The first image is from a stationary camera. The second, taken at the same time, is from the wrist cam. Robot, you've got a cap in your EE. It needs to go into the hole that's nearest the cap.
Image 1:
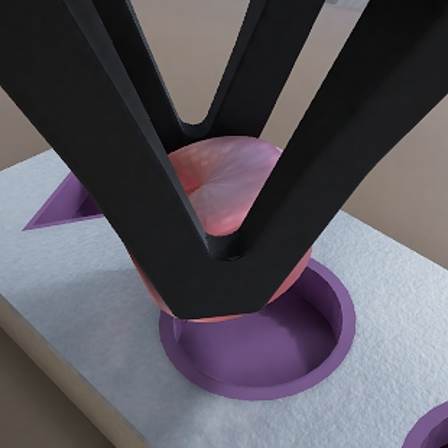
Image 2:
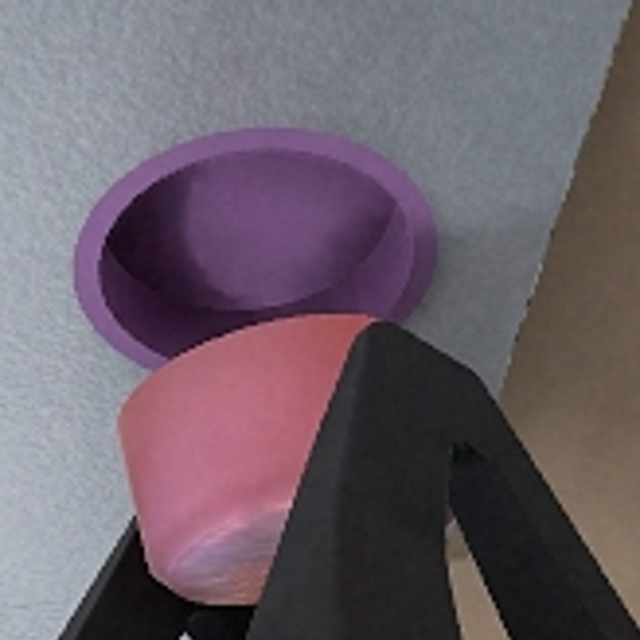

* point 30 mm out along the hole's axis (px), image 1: (262, 194)

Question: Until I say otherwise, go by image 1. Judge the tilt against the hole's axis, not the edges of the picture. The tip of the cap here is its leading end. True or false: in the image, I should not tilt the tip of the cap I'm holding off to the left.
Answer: False

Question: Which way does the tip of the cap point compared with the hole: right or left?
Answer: Right
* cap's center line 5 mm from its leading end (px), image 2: (283, 440)
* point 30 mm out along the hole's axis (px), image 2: (292, 498)
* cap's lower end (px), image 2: (271, 398)
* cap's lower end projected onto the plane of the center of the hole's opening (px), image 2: (259, 317)
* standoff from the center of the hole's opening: 12 mm

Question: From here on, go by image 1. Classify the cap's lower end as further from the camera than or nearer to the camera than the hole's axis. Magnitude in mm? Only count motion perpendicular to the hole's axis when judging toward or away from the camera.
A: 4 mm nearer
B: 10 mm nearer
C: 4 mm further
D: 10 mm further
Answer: C

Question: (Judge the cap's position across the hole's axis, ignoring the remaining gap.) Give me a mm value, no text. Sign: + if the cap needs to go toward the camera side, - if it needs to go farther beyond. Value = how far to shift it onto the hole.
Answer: 4
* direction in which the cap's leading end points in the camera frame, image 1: [0.22, 0.77, 0.59]
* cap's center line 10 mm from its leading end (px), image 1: (214, 214)
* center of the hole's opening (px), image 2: (258, 270)
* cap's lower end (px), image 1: (229, 254)
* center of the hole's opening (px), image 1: (258, 313)
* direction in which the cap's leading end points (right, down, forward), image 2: [-0.27, -0.85, 0.45]
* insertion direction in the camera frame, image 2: [-0.13, -0.75, 0.65]

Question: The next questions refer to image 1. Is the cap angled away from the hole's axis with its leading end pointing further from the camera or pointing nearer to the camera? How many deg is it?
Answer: 1° nearer

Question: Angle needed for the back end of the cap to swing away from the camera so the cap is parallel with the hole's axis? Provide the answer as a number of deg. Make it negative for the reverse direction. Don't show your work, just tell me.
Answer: -1
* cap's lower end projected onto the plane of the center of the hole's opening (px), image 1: (230, 296)
